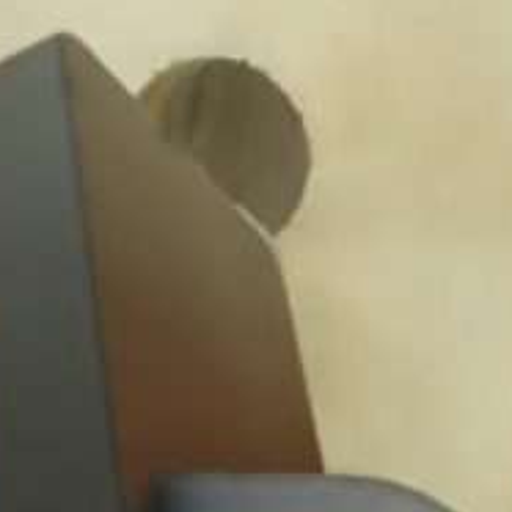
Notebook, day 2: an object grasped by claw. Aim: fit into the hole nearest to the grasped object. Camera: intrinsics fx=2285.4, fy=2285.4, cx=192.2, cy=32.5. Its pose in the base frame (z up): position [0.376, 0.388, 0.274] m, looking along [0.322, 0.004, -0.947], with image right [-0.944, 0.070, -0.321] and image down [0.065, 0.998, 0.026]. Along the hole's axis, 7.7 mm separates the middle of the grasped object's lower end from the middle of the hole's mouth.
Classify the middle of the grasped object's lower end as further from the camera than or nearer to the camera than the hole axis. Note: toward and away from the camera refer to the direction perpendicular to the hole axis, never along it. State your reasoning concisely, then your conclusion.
Leading end at (234, 269), hole at (210, 157)
Gap along the axis ≈ 7.7 mm
Pushed straight in, it lands at (267, 256)
Its miss has a component of 24.1 px nearer to the camera
Scale that way ≈ 13.38 px/mm
Offset = 24.1 / 13.38 = 1.8 mm
Answer: Nearer
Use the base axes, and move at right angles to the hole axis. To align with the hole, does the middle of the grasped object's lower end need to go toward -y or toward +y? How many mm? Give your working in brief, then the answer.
Move toward the bottom of the picture ≈ -7.9 mm, along [-0.25, 0.97, 0.00]
Move further from the camera ≈ 1.8 mm, along [0.97, 0.25, 0.00]
y: -7.9 × 0.97 + 1.8 × 0.25 = -7.2 mm
Answer: -y, 7.2 mm
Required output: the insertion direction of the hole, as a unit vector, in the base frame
[0.00, 0.00, -1.00]
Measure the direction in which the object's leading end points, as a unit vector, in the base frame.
[-0.01, 0.05, -1.00]
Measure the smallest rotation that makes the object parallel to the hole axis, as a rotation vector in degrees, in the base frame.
[-3, 0, 0]
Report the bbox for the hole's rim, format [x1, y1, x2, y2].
[115, 56, 307, 258]
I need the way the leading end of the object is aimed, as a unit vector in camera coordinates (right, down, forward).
[0.33, 0.03, 0.94]
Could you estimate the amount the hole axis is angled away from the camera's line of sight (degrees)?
19°
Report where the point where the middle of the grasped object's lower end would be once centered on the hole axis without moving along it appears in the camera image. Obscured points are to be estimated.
(175, 166)
